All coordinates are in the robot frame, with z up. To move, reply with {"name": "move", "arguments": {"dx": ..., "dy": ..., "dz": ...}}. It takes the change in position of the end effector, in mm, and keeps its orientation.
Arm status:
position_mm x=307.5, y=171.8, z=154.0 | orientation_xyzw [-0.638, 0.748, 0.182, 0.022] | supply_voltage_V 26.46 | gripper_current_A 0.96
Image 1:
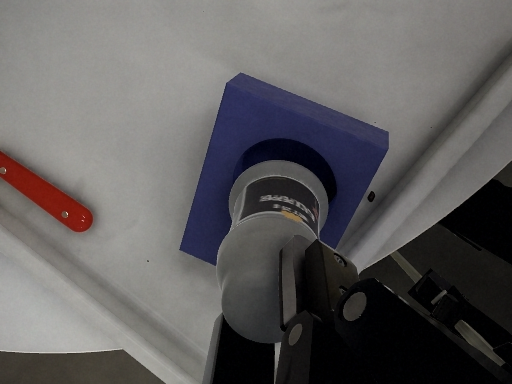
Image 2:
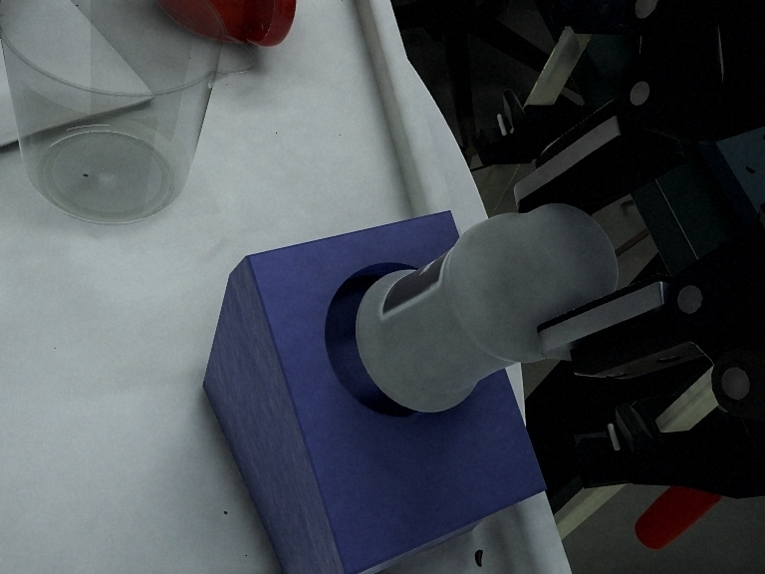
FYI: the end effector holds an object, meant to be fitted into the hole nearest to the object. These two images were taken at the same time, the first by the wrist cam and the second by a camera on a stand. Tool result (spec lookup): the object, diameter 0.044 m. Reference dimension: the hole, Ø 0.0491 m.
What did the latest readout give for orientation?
[-0.638, 0.748, 0.182, 0.022]
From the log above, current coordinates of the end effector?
x=307.5, y=171.8, z=154.0
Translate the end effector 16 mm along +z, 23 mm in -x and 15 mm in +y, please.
{"name": "move", "arguments": {"dx": -23.0, "dy": 15.0, "dz": 16.0}}
